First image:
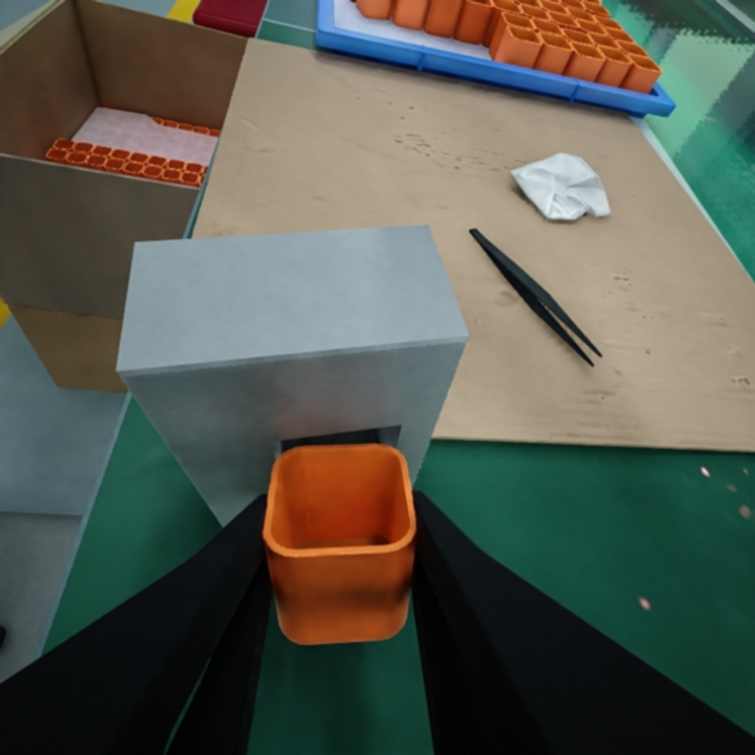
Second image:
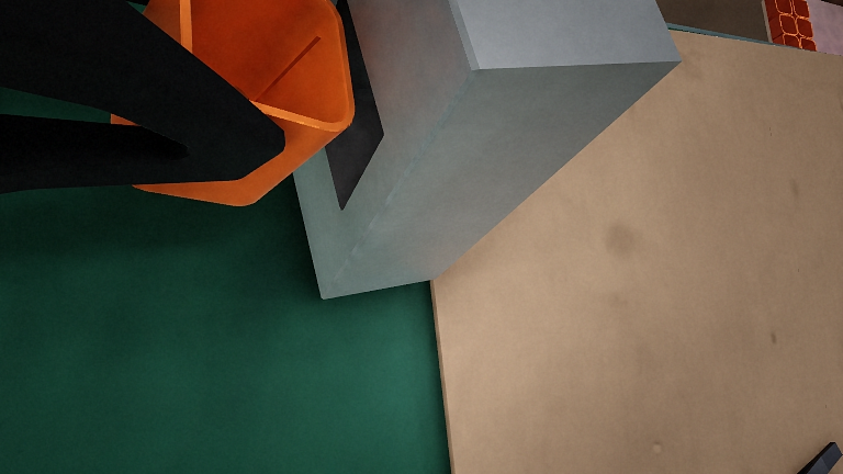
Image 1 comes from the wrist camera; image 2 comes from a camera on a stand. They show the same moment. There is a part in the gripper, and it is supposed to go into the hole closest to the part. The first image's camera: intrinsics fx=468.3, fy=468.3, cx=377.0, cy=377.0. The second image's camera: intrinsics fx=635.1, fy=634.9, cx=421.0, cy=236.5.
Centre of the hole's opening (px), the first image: (337, 462)
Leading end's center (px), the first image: (341, 492)
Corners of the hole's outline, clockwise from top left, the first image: (270, 441), (402, 424), (388, 478), (284, 494)
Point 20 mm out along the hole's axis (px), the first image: (348, 533)
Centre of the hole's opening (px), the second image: (341, 108)
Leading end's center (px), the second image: (300, 111)
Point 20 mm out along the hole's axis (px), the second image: (244, 114)
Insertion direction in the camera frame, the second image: [0.91, -0.14, 0.39]
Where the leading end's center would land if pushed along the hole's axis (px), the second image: (341, 108)
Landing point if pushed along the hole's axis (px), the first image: (337, 462)
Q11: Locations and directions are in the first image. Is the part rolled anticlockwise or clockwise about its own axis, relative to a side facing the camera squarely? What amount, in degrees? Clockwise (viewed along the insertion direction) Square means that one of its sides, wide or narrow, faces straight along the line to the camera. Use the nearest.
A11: Anticlockwise, 1°
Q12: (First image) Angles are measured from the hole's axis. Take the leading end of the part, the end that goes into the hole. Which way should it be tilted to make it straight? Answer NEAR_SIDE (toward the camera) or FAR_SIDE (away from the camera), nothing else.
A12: NEAR_SIDE
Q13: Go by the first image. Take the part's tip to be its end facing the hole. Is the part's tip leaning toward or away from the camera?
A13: It's leaning away from the camera.
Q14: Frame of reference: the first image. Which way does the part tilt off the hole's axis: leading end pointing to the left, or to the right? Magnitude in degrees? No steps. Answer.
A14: Right, 6°
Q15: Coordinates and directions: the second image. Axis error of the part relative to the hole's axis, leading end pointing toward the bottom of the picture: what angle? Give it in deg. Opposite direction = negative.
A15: 18
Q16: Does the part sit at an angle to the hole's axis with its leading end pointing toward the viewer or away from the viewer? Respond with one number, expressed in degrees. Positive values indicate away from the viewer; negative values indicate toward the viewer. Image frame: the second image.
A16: 17
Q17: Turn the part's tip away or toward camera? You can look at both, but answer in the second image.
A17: toward
